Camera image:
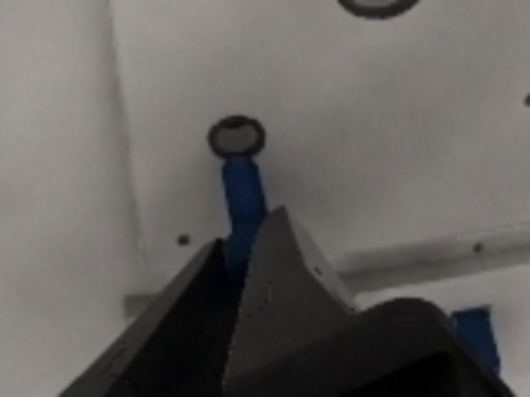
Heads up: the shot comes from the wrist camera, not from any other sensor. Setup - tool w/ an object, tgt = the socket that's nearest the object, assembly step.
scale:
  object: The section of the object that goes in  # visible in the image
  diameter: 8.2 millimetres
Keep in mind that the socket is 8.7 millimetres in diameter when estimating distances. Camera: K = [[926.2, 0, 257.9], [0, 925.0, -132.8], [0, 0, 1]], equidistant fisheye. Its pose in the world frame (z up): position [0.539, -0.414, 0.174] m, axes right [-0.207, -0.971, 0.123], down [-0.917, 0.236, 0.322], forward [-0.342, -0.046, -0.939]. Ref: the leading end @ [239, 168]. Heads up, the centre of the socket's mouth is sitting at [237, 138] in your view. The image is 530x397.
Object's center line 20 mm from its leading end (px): [254, 239]
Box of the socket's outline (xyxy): [217, 122, 256, 154]
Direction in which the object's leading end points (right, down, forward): [-0.17, -0.50, 0.85]
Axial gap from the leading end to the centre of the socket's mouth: 4 mm
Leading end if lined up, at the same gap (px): [238, 148]
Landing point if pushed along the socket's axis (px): [237, 158]
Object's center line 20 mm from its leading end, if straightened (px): [249, 226]
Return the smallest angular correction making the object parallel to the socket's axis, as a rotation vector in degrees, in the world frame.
[0, 12, 0]
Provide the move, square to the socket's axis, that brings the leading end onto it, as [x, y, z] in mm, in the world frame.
[5.2, -1.1, 0.0]
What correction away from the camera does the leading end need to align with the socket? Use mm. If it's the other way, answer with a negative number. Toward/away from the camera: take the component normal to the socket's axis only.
-5
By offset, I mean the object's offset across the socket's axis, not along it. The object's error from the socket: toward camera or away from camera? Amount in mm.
Away from camera, 5 mm.
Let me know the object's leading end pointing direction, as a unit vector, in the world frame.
[0.21, 0.01, -0.98]
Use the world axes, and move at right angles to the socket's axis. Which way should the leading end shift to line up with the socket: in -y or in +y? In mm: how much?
-y, 1 mm
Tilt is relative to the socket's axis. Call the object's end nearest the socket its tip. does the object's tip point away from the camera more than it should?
no
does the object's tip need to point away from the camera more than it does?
yes
